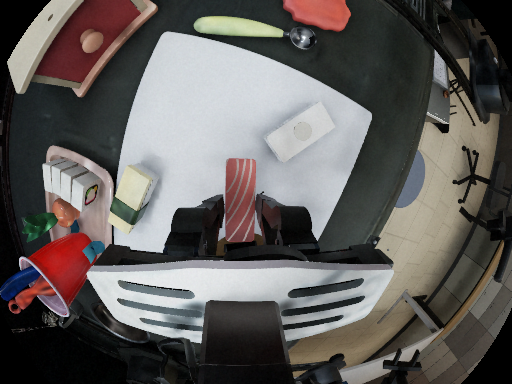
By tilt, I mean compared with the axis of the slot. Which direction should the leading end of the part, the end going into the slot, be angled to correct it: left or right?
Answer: right
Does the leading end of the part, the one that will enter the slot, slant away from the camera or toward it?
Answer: toward
